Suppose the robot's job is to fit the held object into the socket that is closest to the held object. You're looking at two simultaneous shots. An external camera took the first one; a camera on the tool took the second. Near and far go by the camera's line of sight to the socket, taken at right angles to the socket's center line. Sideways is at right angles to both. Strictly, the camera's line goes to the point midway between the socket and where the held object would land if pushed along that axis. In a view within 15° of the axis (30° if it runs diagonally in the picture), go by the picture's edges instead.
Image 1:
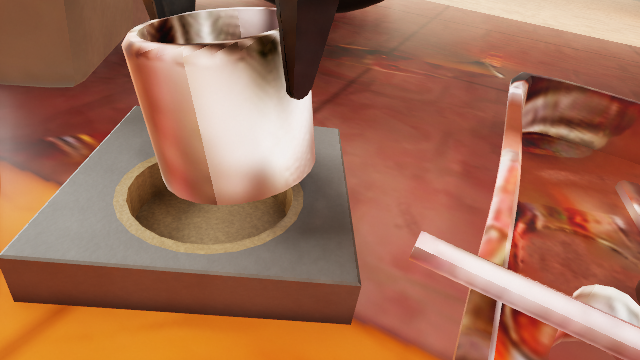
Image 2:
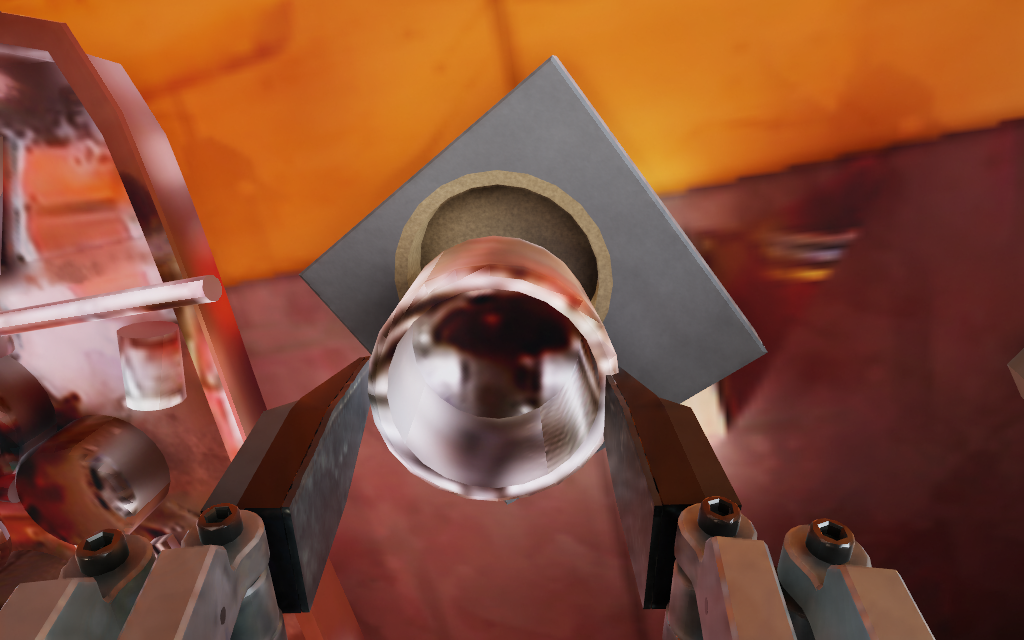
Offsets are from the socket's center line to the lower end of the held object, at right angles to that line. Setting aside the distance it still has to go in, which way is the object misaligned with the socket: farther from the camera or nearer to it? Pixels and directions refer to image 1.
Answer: Farther
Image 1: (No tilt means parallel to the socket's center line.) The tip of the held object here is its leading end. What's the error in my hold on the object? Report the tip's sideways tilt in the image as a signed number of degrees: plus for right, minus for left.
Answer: 11°
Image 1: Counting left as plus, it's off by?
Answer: -9.0 mm
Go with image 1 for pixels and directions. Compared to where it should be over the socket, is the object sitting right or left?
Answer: right
